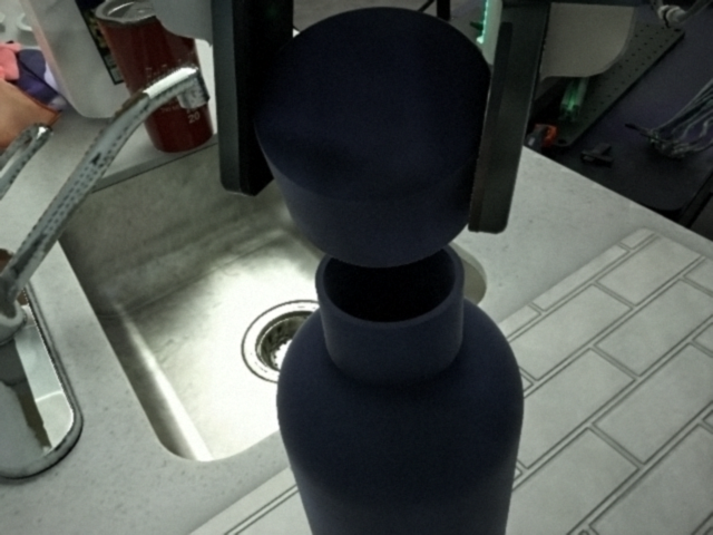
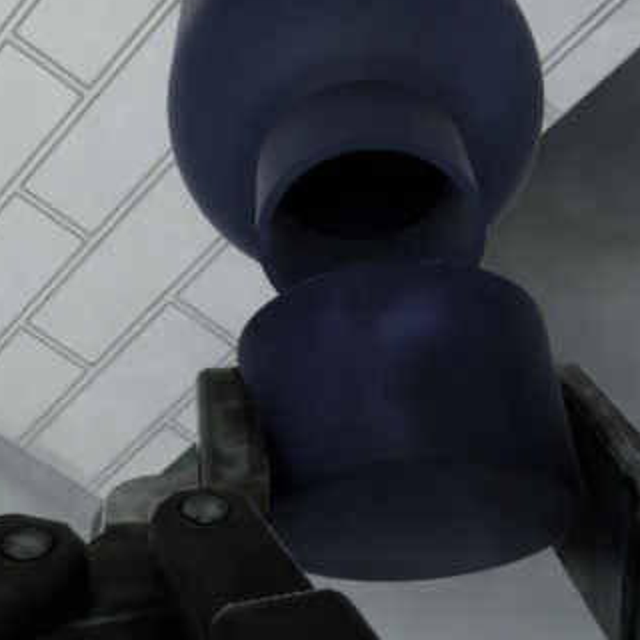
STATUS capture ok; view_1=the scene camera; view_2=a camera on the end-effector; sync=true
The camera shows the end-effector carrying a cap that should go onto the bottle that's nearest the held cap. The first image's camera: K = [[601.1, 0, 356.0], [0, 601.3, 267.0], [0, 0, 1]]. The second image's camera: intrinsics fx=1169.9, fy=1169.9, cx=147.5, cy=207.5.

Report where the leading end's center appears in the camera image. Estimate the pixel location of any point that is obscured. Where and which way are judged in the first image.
(382, 179)
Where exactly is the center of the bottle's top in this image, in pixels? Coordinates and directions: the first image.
(388, 273)
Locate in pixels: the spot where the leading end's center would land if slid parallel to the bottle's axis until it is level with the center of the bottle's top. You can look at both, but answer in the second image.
(371, 237)
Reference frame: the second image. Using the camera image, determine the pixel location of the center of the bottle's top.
(370, 238)
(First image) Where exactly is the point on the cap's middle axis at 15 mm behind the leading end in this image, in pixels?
(376, 136)
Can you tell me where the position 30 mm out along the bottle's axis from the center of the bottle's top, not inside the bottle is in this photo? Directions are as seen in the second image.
(387, 353)
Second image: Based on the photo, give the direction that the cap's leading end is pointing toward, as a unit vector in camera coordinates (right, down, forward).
[-0.01, -0.80, 0.59]
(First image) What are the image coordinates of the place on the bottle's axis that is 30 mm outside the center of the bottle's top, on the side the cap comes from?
(380, 169)
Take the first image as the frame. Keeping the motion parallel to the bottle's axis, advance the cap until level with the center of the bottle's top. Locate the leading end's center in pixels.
(389, 272)
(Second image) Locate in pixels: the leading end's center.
(386, 340)
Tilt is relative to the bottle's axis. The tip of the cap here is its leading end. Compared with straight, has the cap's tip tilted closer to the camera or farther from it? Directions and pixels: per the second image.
Closer to the camera.
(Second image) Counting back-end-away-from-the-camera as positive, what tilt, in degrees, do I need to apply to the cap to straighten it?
-23.5 degrees
